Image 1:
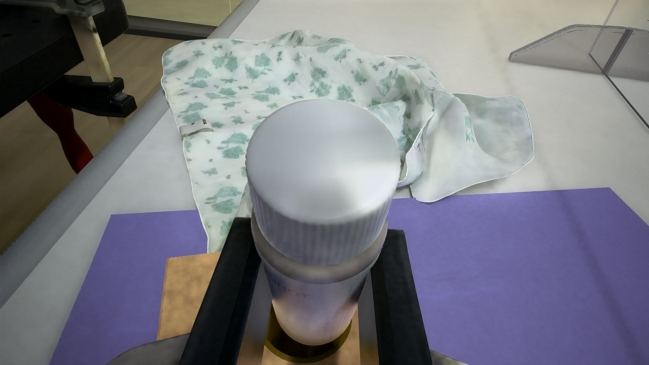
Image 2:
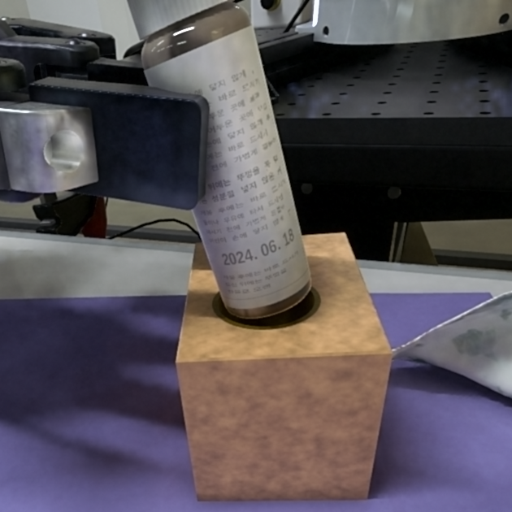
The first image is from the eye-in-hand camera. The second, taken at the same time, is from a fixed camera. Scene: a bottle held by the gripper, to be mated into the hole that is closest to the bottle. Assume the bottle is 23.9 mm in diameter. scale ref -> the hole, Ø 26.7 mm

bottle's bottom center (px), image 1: (314, 305)
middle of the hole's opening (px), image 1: (304, 313)
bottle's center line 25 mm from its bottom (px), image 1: (315, 279)
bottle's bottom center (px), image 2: (269, 298)
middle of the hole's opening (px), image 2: (265, 300)
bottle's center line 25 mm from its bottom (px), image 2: (243, 207)
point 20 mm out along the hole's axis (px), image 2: (264, 230)
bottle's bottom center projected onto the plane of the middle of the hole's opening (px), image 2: (269, 306)
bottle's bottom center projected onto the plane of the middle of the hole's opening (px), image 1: (313, 309)

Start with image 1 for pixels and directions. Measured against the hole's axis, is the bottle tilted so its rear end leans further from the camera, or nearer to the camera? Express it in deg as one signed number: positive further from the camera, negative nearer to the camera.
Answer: -14.4

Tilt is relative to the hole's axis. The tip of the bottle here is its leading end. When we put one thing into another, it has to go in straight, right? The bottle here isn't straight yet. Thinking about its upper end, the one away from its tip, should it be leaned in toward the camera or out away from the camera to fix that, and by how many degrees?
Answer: Out away from the camera, 14.4 degrees.

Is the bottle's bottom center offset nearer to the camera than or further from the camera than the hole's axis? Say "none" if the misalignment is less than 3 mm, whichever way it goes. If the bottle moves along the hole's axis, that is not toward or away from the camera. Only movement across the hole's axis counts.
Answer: none

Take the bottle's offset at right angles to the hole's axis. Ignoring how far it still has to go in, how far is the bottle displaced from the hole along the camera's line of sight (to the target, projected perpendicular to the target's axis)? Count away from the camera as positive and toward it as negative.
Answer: +2 mm

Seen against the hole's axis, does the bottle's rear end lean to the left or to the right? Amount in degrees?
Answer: left, 0.8°

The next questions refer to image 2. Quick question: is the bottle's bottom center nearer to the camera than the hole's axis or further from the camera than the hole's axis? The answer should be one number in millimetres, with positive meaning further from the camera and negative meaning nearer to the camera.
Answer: -3

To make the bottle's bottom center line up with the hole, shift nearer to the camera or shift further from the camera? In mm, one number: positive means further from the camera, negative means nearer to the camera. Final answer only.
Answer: 3
